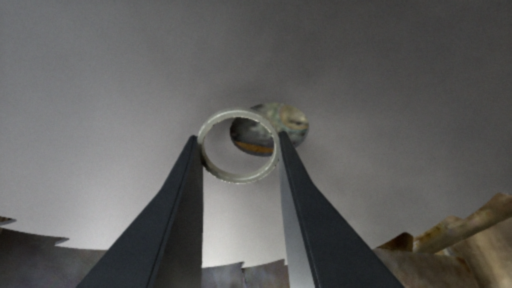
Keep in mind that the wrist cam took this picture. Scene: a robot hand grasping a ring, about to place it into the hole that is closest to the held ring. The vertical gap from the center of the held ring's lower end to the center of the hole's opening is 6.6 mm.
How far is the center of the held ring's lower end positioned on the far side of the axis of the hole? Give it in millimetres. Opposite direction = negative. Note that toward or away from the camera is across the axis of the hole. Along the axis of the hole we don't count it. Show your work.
Leading end at (239, 145), hole at (269, 132)
Gap along the axis ≈ 6.6 mm
Pushed straight in, it lands at (238, 131)
Its miss has a component of 2.8 px to the near side
Scale that way ≈ 1.76 px/mm
Offset = 2.8 / 1.76 = 1.6 mm
Answer: -1.6
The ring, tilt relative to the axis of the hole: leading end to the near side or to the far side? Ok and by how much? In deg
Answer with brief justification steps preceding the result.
If it were straight, the ring would be seen about 50° from end-on
It's seen about 30° from end-on
Its tail end leans 50 - 30 = 20° to the near side, so its leading end points to the far side
Answer: 20° to the far side
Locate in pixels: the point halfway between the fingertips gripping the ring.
(241, 146)
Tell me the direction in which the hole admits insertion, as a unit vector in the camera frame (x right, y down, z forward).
[-0.06, -0.76, 0.64]
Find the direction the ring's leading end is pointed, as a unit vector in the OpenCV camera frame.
[-0.02, -0.50, 0.87]
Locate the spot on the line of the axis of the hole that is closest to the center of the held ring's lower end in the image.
(271, 145)
